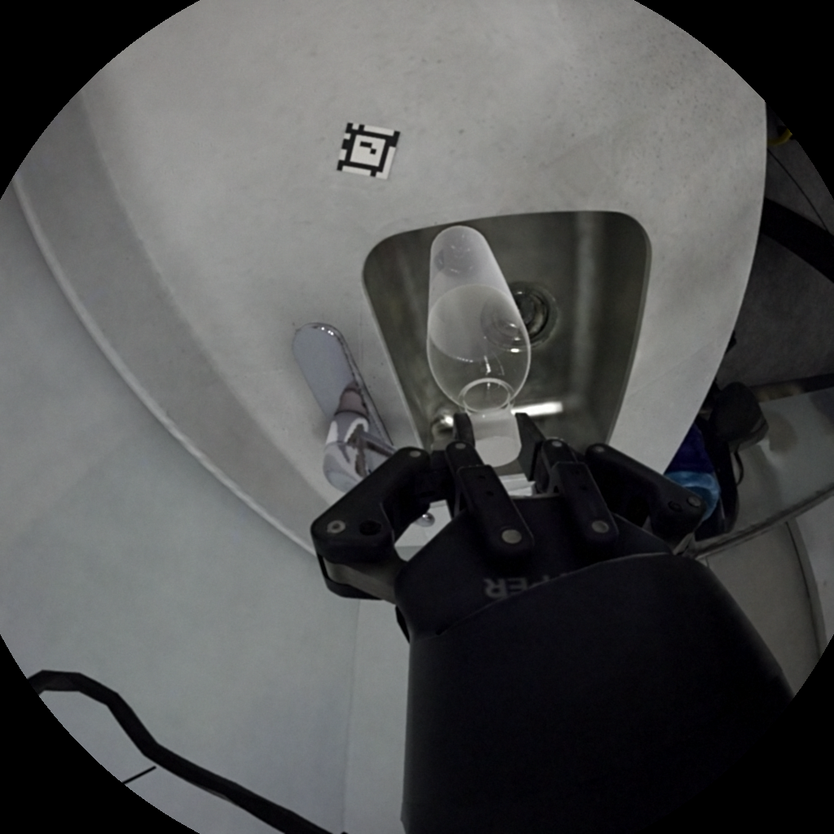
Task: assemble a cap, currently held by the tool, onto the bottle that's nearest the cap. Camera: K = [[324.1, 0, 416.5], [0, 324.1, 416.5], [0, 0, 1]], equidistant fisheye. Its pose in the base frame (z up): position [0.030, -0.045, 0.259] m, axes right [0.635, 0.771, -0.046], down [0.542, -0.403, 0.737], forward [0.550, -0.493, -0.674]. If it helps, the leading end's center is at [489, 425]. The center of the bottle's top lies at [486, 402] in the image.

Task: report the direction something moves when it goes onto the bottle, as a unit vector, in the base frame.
[0.00, 0.00, -1.00]
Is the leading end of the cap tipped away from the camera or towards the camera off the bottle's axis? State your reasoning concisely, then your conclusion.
If it were straight, the cap would be seen about 50° from end-on
It's seen about 54° from end-on
Its rear end leans 54 - 50 = 4° away from the camera, so its leading end points towards the camera
Final answer: Towards
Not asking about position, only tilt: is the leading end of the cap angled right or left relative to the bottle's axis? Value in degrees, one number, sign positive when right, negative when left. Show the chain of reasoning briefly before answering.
Leading end at [489, 425]
10 mm back along its center line: [491, 441]
If it were straight, that would be at [491, 440]
The difference has a component of 0.0 px right
At about 1.91 px/mm, that's 0.0 / 1.91 = 0.0 mm
Its rear end leans asin(0.0 / 10) = 0° that way
Final answer: 0
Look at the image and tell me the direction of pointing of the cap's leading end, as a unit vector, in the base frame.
[-0.07, 0.03, -1.00]
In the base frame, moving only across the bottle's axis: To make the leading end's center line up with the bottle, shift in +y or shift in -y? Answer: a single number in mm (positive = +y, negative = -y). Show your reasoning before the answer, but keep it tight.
Move right ≈ 0.2 mm, along [0.42, 0.91, 0.00]
Move away from the camera ≈ 0.0 mm, along [0.91, -0.42, 0.00]
y: 0.2 × 0.91 + 0.0 × -0.42 = 0.2 mm
Final answer: 0.2
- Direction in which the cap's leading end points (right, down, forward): [0.02, -0.79, 0.62]
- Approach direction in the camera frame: [0.05, -0.74, 0.67]
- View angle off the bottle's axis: 46°
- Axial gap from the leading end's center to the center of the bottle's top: 17.7 mm
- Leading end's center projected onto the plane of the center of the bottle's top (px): [486, 402]
